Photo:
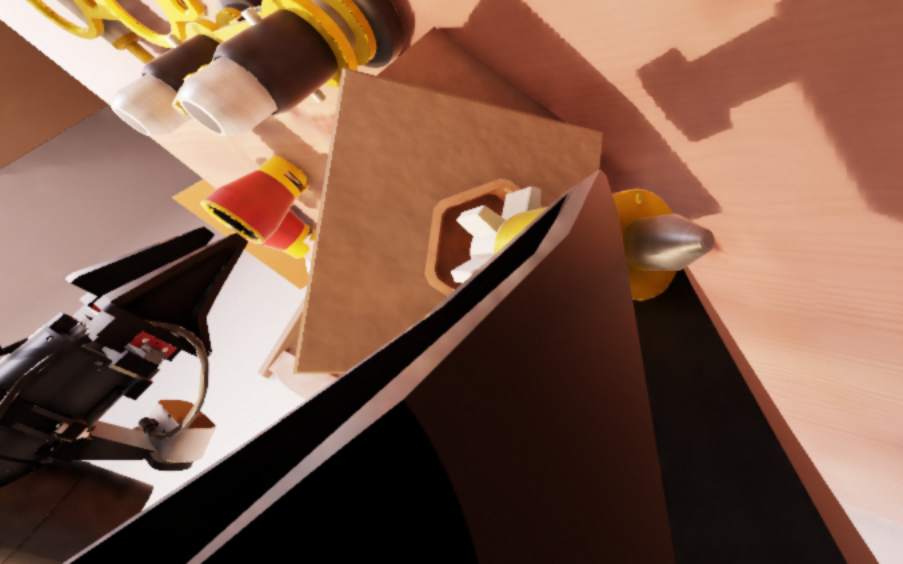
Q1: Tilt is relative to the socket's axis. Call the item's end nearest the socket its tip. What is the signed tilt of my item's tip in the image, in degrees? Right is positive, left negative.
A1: -8°
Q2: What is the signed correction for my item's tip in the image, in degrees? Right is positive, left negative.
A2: 8°
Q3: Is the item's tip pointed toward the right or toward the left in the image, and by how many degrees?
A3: Toward the left, 8°
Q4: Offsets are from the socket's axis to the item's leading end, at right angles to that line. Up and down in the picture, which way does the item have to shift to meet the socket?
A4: Up
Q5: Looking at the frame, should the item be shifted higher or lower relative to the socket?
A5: Higher
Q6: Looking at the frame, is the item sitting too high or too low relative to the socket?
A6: Too low
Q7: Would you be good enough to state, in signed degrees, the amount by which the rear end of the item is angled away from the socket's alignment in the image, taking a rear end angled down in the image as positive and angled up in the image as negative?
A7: -2°
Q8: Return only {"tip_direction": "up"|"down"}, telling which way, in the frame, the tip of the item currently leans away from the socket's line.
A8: {"tip_direction": "down"}
